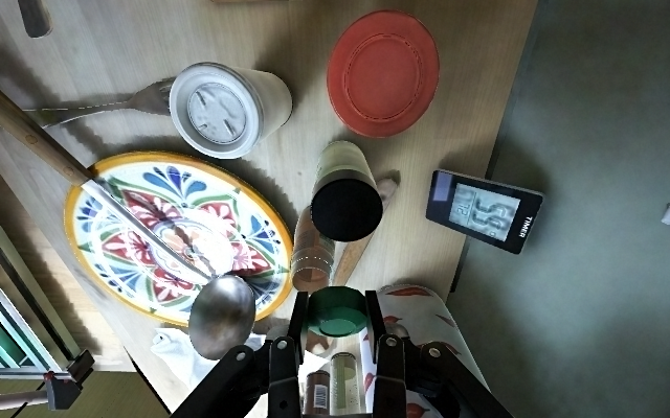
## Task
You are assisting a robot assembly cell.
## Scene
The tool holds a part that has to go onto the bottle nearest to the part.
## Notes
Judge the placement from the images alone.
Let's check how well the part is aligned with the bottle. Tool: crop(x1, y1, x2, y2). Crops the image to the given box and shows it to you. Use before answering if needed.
crop(250, 180, 410, 340)
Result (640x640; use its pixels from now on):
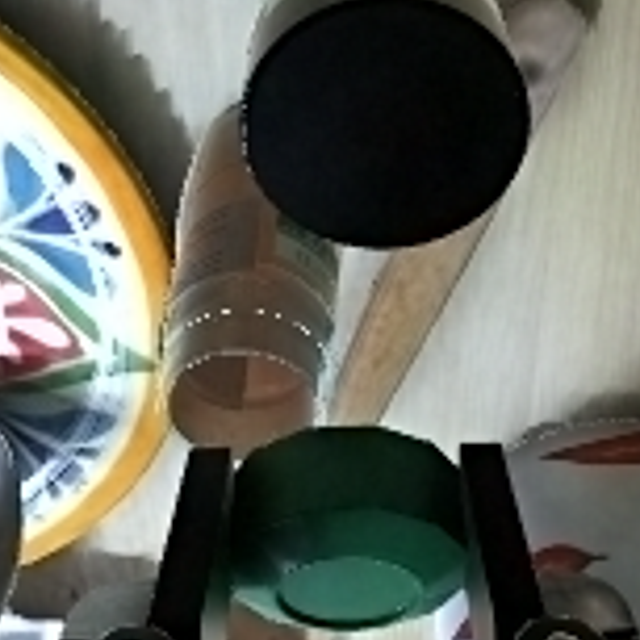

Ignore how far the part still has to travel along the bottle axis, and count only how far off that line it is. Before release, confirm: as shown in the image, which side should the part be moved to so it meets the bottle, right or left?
Left

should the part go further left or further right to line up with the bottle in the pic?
further left

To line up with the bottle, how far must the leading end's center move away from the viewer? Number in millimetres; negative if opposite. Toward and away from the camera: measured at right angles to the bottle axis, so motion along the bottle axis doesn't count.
11

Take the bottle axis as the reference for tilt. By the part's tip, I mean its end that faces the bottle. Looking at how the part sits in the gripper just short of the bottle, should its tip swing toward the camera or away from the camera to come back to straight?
Its tip should swing 9.5° away from the camera.

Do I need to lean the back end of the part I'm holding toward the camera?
Yes.

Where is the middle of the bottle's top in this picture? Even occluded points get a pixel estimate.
[242, 412]

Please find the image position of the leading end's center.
[345, 493]

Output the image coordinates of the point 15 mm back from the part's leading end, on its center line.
[347, 580]

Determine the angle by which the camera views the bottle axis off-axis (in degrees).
45.7°

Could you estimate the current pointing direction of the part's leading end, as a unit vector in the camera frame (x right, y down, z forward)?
[-0.02, -0.61, 0.79]

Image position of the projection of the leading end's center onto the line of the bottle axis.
[229, 531]

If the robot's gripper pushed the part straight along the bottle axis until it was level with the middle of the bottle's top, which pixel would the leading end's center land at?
[343, 375]
